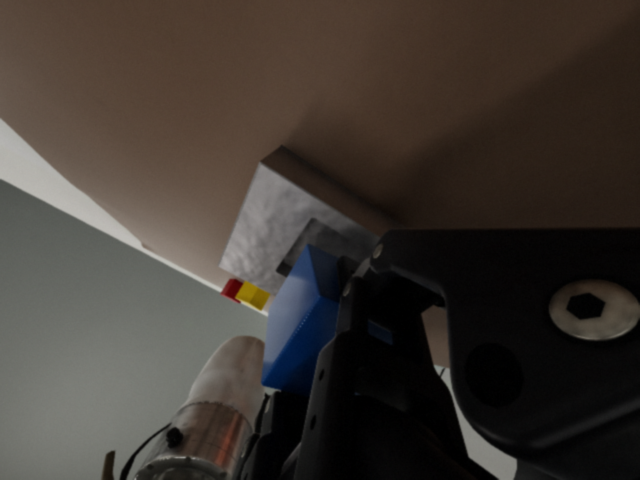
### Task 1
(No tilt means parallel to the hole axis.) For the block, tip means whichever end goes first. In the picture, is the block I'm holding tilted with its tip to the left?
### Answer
Yes
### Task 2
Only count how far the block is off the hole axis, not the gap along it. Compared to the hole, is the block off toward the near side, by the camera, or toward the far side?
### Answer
Toward the far side, 8.4 mm.
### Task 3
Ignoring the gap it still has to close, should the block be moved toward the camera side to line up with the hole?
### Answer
Yes
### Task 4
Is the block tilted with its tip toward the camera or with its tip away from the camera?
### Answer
It's tilted 17° with its tip away from the camera.
